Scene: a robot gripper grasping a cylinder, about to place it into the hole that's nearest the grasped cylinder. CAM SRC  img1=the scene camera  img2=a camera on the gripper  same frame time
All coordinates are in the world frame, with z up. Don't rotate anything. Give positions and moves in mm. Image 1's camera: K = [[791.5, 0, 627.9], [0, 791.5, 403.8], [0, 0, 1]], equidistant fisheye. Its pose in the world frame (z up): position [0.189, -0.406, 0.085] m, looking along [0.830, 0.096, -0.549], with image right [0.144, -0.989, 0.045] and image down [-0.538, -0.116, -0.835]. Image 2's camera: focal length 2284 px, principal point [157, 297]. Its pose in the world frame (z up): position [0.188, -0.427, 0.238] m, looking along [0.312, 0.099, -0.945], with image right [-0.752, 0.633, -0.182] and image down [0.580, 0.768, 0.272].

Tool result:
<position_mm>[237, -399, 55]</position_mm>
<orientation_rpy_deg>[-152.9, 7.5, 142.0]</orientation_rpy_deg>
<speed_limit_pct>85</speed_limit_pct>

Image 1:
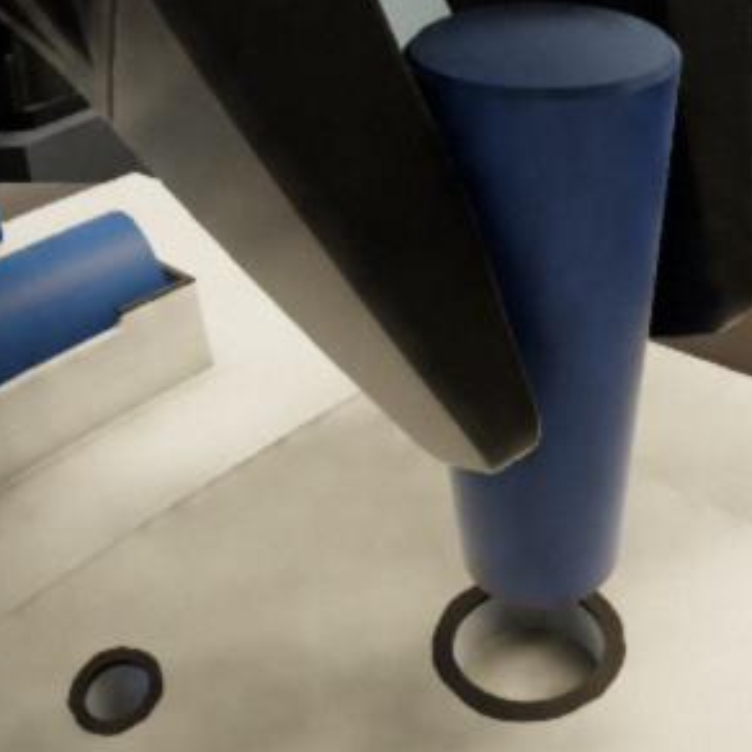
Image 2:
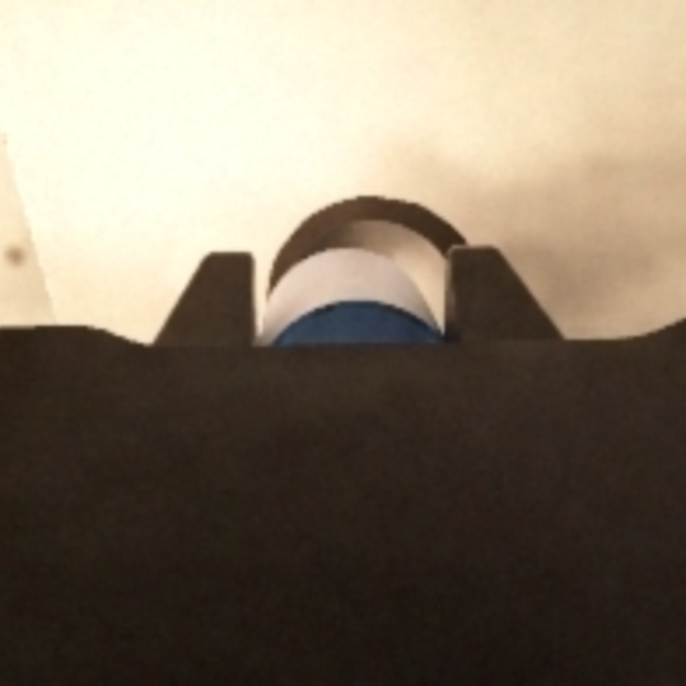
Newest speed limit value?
85%
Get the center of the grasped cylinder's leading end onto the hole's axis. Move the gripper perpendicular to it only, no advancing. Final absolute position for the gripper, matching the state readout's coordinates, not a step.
[237, -397, 55]
